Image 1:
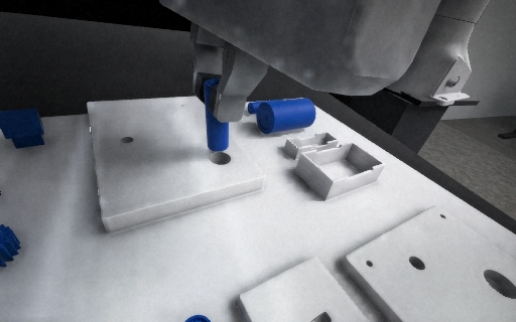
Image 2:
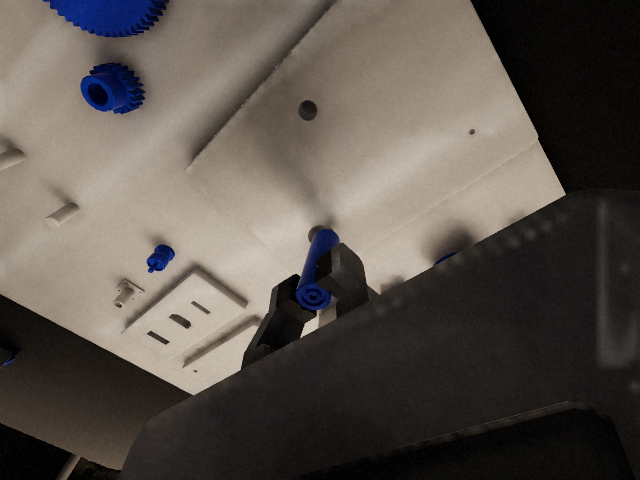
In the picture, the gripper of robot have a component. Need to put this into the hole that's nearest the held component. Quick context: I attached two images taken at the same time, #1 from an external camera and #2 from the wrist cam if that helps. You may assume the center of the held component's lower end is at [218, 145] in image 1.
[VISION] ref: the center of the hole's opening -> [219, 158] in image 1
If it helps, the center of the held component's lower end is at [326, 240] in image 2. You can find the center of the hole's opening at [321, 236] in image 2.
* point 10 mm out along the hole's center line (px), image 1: [220, 147]
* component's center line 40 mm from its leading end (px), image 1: [216, 96]
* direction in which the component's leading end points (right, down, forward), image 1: [-0.08, 0.78, 0.62]
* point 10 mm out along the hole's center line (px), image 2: [320, 246]
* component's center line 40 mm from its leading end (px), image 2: [316, 284]
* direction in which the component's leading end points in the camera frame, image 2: [0.14, -0.51, 0.85]
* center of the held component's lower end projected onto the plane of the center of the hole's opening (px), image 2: [327, 232]
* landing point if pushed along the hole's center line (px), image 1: [217, 154]
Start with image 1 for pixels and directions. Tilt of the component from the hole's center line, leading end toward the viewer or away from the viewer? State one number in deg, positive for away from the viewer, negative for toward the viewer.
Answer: 2
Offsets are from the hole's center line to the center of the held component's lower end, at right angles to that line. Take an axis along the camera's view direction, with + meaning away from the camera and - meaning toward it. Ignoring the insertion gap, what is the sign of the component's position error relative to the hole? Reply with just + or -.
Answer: +
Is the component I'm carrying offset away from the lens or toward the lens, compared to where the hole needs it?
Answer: It's offset away from the lens.
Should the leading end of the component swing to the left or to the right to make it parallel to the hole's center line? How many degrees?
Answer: left, 5 deg
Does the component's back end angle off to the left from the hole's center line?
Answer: yes
